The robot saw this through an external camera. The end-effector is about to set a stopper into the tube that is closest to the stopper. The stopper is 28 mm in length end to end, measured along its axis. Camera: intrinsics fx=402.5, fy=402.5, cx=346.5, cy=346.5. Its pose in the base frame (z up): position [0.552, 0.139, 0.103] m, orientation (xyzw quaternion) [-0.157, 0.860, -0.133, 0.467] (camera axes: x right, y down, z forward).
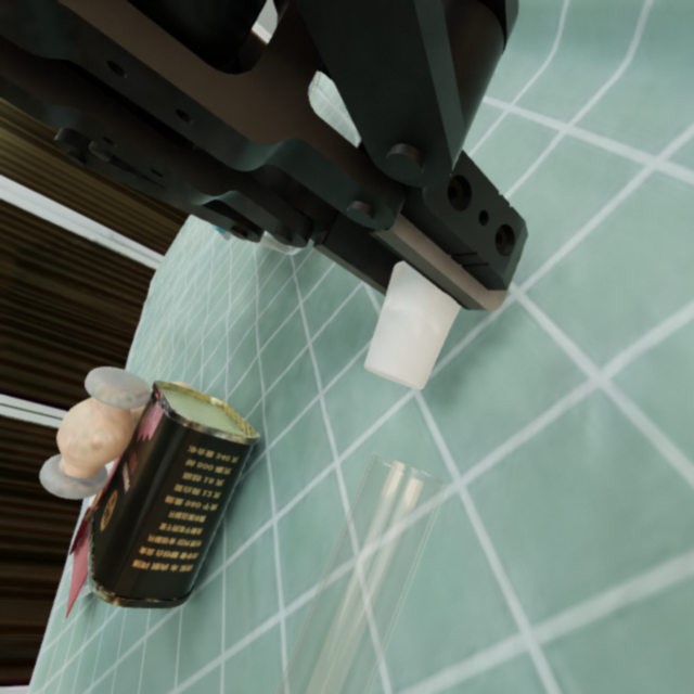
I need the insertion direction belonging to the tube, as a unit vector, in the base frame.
[-0.02, 1.00, 0.00]

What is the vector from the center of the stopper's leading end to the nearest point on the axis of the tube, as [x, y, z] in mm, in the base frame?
[-6.3, -0.1, -10.3]

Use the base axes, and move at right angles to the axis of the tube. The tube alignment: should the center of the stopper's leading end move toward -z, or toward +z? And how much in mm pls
-z, 10.3 mm

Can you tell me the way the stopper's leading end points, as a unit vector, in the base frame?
[-0.03, 1.00, -0.01]

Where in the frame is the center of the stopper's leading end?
(392, 379)

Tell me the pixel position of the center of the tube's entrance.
(409, 468)

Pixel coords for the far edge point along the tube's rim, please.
(408, 463)

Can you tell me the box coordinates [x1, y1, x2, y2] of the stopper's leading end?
[362, 367, 422, 390]

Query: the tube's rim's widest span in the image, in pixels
75 px

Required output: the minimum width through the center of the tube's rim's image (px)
8 px

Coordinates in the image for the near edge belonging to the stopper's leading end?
(391, 376)

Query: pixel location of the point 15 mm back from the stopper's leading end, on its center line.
(413, 324)

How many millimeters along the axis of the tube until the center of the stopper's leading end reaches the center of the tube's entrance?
18.7 mm

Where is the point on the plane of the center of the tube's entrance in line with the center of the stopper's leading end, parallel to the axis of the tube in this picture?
(364, 449)
